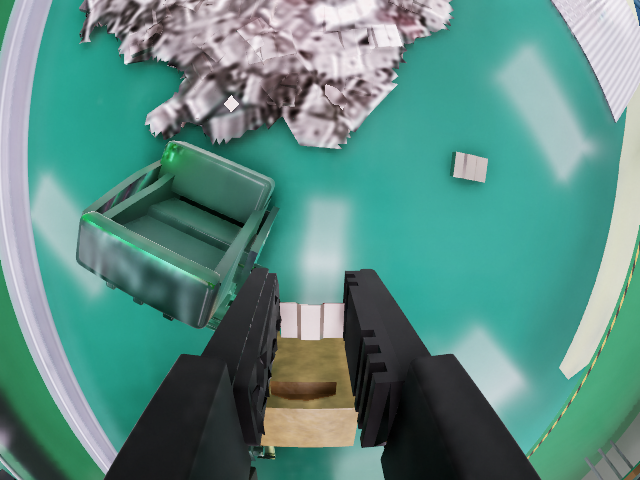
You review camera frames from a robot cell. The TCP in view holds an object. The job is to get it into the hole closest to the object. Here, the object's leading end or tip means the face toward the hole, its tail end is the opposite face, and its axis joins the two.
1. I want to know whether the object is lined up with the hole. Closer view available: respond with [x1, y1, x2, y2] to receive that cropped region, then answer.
[230, 260, 430, 460]
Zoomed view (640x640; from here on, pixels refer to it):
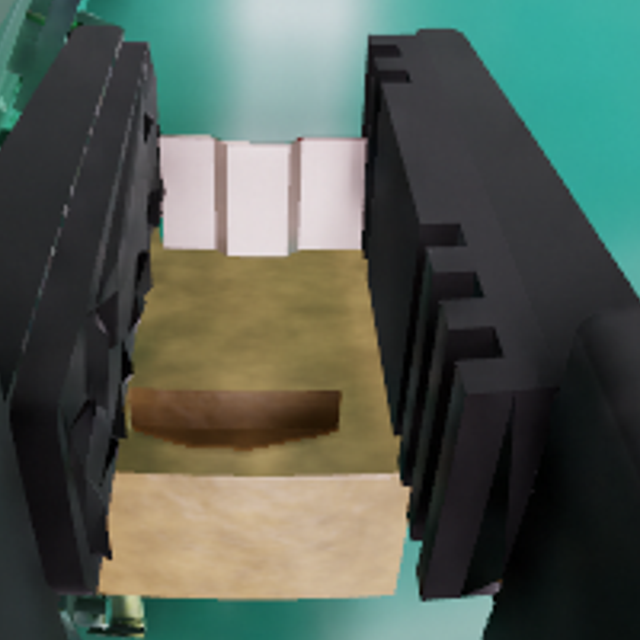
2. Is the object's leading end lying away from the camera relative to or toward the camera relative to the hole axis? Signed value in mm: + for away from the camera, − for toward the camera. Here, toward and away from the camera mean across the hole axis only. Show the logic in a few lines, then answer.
Leading end at (266, 245), hole at (233, 419)
Gap along the axis ≈ 28.4 mm
Pushed straight in, it lands at (263, 474)
Its miss has a component of 55.6 px toward the camera
Scale that way ≈ 7.08 px/mm
Offset = 55.6 / 7.08 = 7.9 mm
Answer: -7.9
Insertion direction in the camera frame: [-0.02, 0.96, 0.28]
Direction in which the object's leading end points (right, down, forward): [-0.02, 0.96, 0.28]
